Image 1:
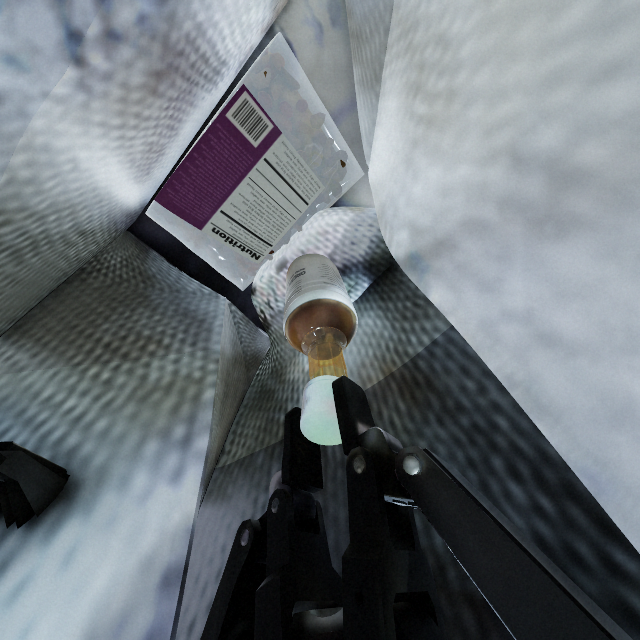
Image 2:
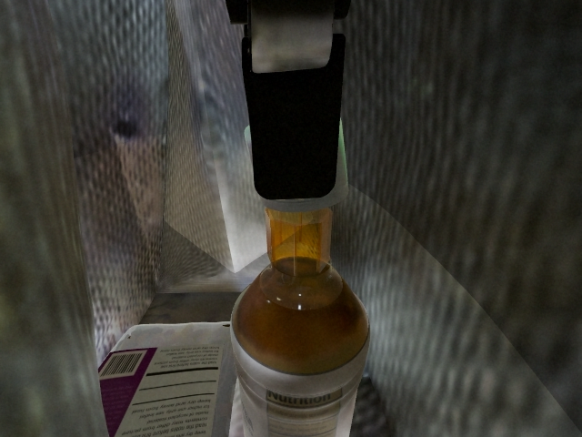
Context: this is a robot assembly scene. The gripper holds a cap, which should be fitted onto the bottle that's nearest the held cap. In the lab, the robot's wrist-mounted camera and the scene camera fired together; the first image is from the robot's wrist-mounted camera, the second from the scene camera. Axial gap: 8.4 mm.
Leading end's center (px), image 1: (327, 393)
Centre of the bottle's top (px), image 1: (329, 378)
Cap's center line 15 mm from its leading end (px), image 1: (328, 414)
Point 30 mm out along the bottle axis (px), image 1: (335, 423)
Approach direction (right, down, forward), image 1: [-0.08, -0.57, 0.81]
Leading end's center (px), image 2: (303, 193)
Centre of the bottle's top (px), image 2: (298, 210)
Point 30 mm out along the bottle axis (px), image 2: (298, 127)
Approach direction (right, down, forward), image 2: [0.01, 0.89, 0.46]
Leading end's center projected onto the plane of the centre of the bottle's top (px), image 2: (303, 214)
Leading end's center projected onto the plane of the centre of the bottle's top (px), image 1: (325, 382)

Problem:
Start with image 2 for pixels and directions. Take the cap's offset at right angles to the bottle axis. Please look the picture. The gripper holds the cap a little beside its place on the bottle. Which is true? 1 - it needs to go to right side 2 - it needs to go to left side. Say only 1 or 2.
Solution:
2

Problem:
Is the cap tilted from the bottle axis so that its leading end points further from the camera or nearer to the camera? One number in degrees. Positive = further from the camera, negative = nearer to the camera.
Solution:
0.8

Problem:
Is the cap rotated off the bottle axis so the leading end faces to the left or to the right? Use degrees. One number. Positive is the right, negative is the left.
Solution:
7.2

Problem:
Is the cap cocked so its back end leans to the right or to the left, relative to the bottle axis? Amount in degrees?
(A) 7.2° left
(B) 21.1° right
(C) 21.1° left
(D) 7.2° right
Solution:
A

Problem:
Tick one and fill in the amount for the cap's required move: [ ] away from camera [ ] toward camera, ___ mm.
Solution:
Away from camera, 4.1 mm

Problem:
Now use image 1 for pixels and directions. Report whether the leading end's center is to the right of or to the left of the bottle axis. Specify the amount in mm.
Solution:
2.5 mm left

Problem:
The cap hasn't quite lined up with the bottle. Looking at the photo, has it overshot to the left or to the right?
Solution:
It has overshot to the left.

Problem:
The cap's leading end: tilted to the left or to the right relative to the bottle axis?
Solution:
Right

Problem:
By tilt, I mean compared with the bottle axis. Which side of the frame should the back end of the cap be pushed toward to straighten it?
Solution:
Right

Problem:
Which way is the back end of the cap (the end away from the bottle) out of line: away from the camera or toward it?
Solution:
Toward it

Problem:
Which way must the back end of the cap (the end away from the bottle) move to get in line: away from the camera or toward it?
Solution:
Away from the camera
